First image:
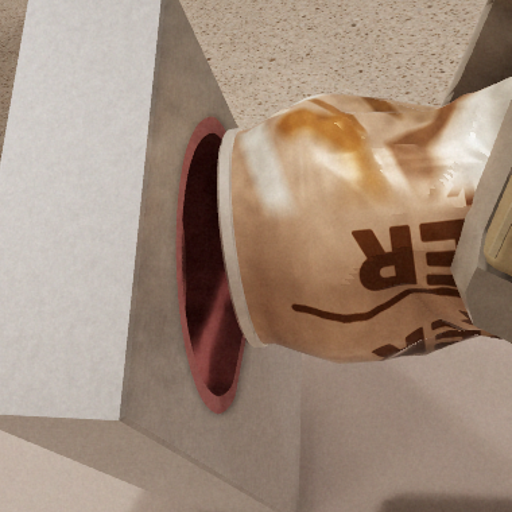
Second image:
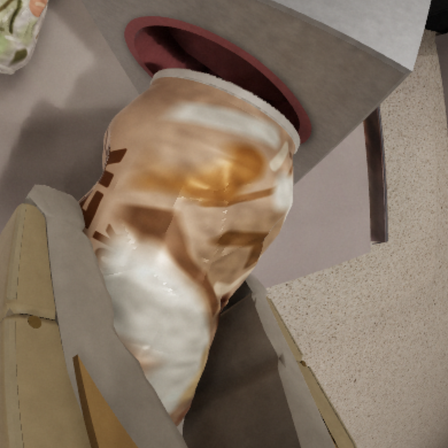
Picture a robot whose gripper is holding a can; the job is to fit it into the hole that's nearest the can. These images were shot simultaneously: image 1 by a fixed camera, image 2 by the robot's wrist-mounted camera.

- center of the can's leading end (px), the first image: (242, 237)
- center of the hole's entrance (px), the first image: (219, 263)
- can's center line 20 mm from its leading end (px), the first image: (324, 228)
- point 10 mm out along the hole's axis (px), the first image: (259, 262)
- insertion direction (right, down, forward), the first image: [-0.92, 0.05, 0.39]
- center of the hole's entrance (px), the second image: (213, 89)
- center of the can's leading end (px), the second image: (225, 113)
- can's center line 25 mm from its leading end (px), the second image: (193, 179)
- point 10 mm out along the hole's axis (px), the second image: (198, 113)
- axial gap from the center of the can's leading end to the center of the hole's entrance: 5.0 mm
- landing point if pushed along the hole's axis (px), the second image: (232, 101)
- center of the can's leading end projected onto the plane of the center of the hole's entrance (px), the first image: (223, 238)
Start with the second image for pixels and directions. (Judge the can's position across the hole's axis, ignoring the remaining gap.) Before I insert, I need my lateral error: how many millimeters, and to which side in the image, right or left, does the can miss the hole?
7.9 mm, right
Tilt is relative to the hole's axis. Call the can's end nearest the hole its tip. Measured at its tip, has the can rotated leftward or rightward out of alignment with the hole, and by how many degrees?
Leftward, 5°
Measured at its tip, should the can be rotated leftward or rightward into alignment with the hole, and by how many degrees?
Rightward, 5°
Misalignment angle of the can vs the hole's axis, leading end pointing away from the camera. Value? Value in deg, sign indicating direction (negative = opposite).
1
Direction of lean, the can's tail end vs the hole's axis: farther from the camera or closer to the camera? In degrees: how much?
1° closer
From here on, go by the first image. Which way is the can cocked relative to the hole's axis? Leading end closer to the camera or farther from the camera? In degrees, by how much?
2° closer
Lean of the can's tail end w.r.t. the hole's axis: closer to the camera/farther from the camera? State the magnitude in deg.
2° farther
